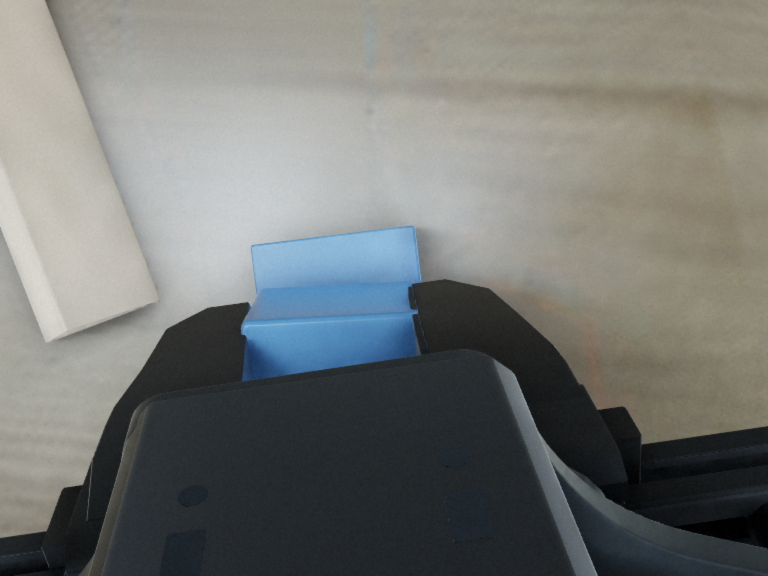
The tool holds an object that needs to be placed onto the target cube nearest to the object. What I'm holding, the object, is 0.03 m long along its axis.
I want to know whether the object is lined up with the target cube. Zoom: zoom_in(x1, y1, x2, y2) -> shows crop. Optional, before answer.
zoom_in(90, 106, 560, 576)
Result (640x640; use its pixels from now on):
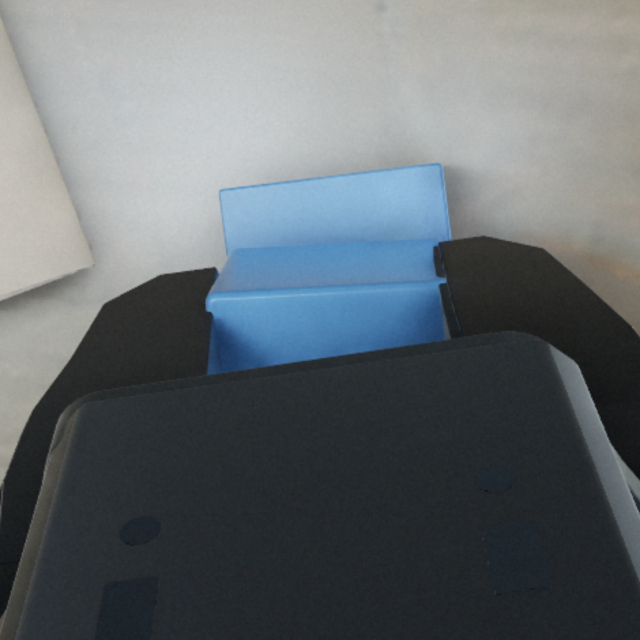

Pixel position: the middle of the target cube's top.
(343, 291)

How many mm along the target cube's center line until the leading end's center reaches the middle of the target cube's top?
Hard to tell when looking along the axis: about 0 to 6 mm. A look from the side would help.

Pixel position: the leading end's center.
(343, 353)

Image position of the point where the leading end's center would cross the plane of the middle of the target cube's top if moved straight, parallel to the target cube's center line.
(345, 349)

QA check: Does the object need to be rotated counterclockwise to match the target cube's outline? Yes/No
Yes

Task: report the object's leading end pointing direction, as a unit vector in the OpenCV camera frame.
[-0.06, -0.15, 0.99]

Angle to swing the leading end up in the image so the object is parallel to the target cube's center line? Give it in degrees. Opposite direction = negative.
-5.3

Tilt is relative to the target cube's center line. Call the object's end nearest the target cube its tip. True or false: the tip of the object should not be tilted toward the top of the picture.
True

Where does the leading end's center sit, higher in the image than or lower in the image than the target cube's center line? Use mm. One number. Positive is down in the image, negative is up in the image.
8

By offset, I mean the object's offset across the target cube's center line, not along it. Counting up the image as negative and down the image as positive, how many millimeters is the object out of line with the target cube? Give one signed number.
+8 mm

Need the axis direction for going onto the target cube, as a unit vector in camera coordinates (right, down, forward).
[0.04, -0.06, 1.00]

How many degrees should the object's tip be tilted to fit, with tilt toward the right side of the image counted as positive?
5.6°

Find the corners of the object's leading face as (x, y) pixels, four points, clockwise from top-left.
(228, 248), (445, 236), (453, 454), (242, 467)
